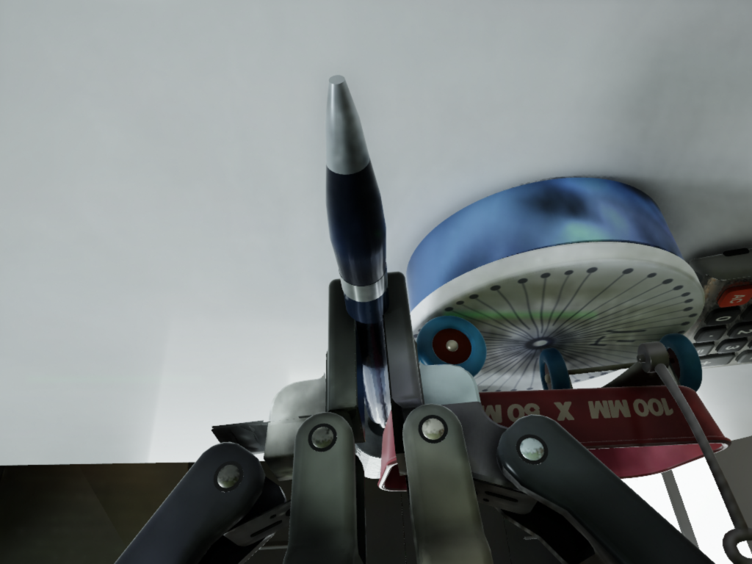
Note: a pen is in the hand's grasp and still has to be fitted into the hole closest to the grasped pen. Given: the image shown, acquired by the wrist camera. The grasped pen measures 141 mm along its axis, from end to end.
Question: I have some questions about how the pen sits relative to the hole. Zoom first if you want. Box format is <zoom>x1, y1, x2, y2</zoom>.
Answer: <zoom>330, 370, 430, 470</zoom>
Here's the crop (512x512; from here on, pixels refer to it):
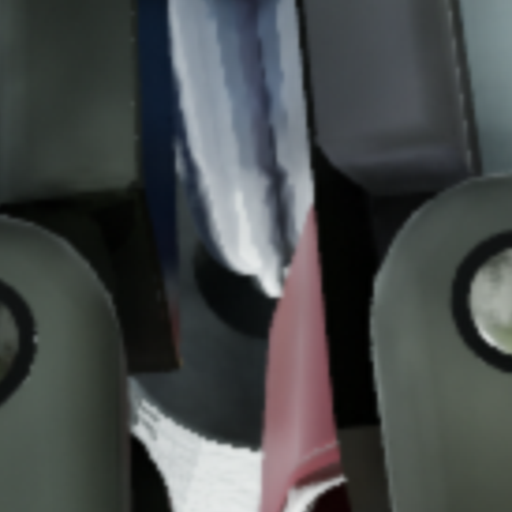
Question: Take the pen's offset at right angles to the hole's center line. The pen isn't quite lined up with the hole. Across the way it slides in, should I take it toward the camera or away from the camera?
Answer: away
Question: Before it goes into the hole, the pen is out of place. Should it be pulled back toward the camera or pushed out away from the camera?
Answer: Pushed out
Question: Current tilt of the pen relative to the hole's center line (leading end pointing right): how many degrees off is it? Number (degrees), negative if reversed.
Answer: 9
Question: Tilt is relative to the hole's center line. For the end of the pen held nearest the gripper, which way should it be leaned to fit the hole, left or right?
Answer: right
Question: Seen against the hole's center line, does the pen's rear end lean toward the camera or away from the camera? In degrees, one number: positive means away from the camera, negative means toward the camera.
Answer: 1
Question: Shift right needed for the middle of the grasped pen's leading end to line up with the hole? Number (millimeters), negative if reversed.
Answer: -0.9
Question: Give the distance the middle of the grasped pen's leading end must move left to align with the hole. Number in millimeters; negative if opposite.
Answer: 0.9
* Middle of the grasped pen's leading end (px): (276, 274)
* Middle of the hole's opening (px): (268, 259)
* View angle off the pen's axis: 21 deg
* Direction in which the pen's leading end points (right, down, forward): [0.06, 0.59, 0.80]
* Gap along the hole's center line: 6.3 mm
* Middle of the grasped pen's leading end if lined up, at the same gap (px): (276, 233)
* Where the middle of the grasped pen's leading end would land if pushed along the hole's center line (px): (269, 299)
